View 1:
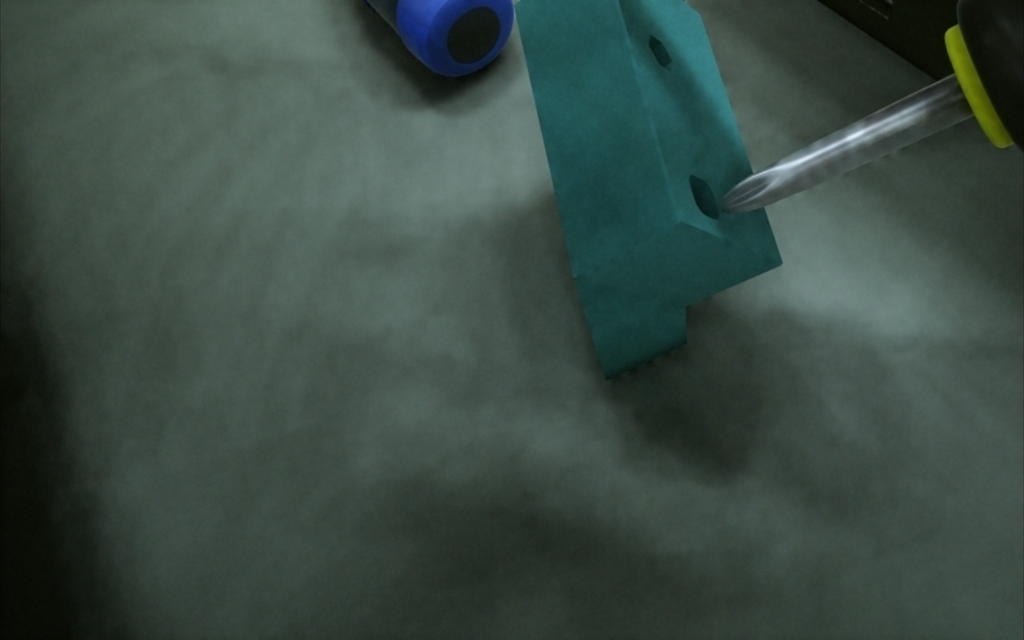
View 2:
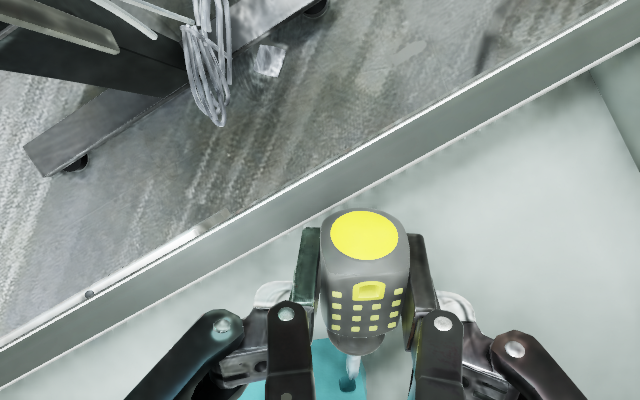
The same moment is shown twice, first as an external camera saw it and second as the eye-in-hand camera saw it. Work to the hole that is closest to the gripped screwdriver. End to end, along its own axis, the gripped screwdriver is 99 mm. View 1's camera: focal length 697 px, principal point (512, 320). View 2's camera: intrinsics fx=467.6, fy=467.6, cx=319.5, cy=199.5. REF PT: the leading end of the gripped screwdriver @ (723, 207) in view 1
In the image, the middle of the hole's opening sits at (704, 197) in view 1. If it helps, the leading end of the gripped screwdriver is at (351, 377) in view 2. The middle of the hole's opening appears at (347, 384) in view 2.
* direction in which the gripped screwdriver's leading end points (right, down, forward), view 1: [-0.68, 0.31, 0.67]
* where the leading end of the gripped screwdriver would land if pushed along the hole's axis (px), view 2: (351, 379)
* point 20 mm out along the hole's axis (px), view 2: (346, 361)
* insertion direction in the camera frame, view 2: [0.06, 0.75, 0.66]

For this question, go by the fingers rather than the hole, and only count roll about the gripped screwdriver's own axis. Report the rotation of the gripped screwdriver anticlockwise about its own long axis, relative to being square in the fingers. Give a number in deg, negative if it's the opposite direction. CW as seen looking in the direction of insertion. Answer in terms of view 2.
17

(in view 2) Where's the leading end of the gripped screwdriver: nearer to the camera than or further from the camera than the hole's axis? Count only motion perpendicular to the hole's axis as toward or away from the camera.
further
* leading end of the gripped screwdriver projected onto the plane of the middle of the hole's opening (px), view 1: (713, 212)

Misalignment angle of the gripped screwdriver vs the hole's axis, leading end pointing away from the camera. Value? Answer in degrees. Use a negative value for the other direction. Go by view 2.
1

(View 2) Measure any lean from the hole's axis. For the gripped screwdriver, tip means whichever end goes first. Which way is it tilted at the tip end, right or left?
left

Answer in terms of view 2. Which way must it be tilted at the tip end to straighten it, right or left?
right
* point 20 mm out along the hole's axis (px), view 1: (820, 134)
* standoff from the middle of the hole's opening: 1.9 mm
